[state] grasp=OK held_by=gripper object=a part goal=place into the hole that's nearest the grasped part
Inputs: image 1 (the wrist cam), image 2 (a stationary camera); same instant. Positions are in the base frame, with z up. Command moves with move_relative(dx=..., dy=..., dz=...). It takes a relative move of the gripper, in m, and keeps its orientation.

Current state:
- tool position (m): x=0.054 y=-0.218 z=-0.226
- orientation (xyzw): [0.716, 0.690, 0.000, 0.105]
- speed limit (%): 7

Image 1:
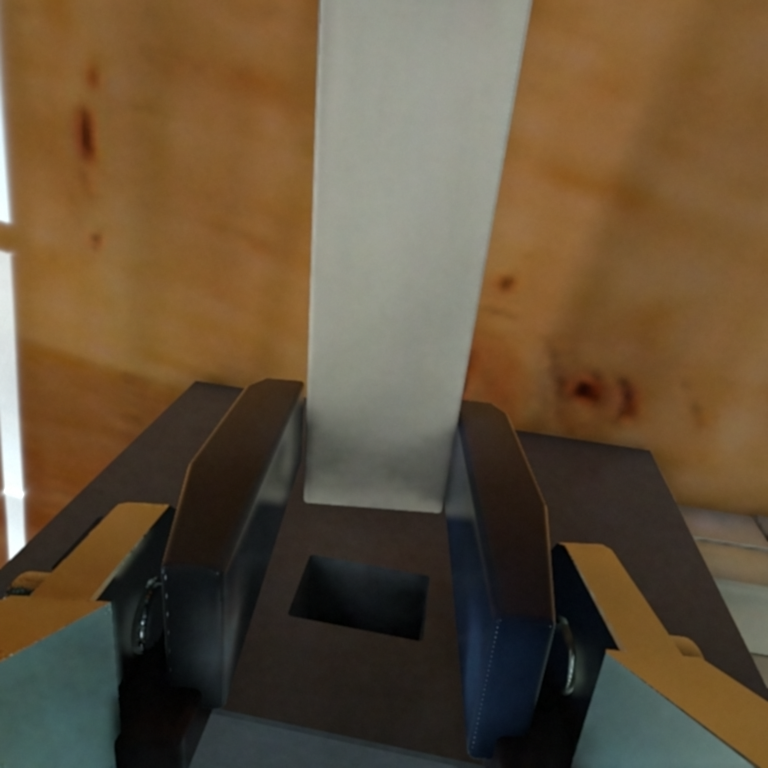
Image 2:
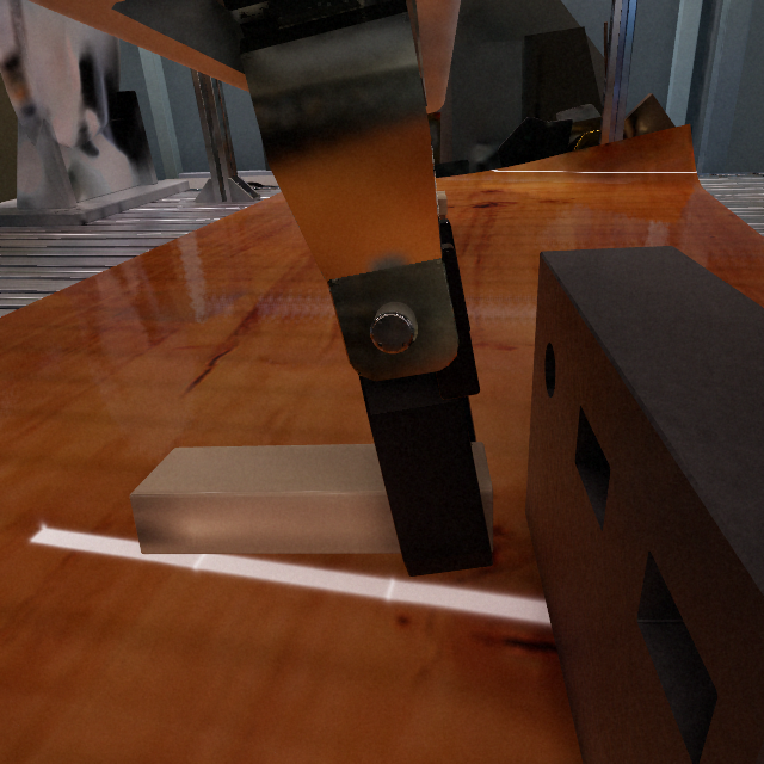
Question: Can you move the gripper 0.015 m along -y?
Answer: move_relative(dx=0.000, dy=-0.015, dz=0.000)
